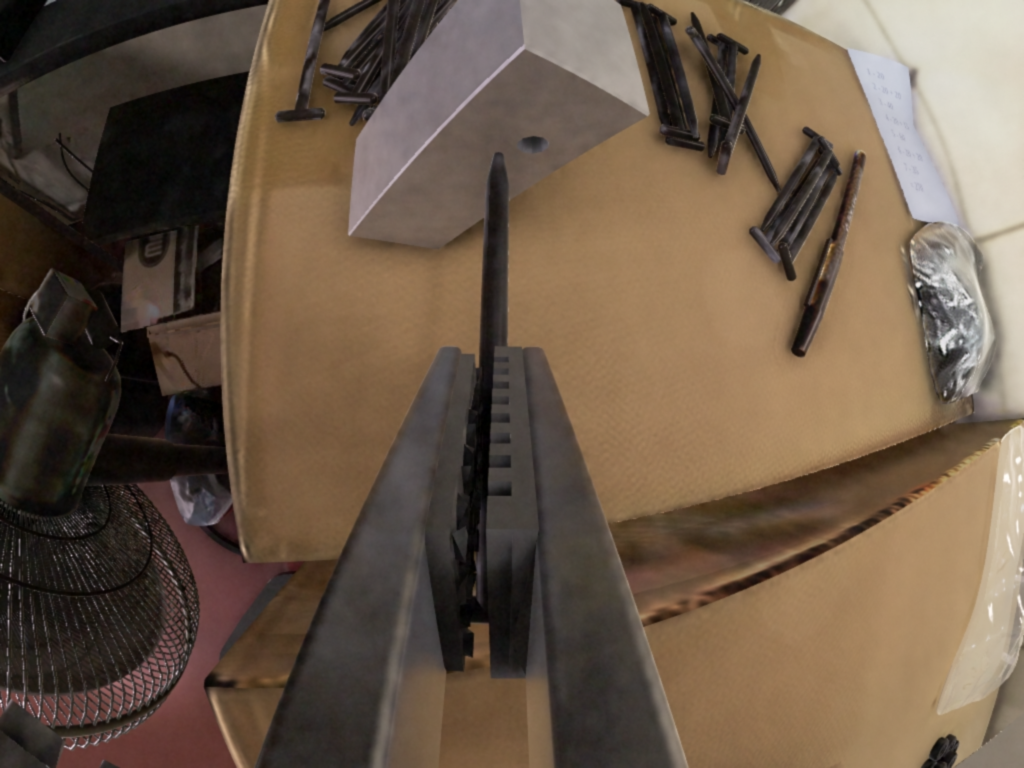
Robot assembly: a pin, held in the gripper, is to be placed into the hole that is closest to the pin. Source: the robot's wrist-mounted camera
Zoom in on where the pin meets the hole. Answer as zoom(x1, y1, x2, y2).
zoom(420, 120, 600, 300)
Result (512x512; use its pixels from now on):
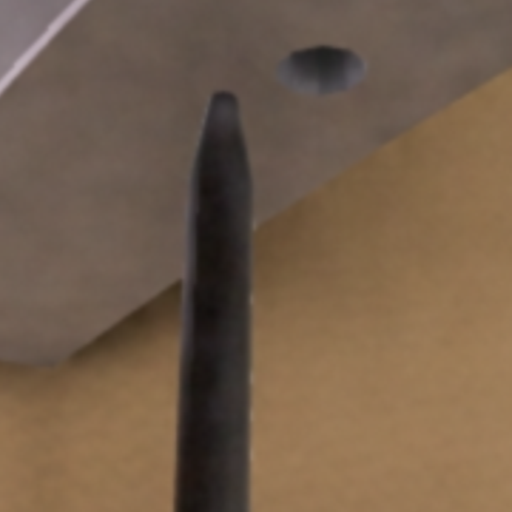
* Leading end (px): [223, 94]
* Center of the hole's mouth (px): [321, 71]
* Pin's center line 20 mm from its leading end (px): [217, 323]
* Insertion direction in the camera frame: [-0.05, -1.00, 0.08]
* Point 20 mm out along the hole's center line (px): [339, 301]
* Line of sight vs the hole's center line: 56°
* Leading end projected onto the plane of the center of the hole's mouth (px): [221, 54]
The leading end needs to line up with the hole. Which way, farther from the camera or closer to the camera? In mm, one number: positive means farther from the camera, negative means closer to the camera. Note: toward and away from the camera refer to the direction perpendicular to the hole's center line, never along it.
3
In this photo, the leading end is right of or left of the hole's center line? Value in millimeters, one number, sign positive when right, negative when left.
-7
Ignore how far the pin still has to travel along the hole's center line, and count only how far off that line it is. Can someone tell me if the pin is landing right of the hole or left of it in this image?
It's landing left of it.
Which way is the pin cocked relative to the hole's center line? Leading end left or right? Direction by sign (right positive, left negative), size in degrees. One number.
3
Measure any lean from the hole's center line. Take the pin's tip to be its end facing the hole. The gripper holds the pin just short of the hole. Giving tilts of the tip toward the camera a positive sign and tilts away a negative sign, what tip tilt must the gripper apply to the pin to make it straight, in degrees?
+7°
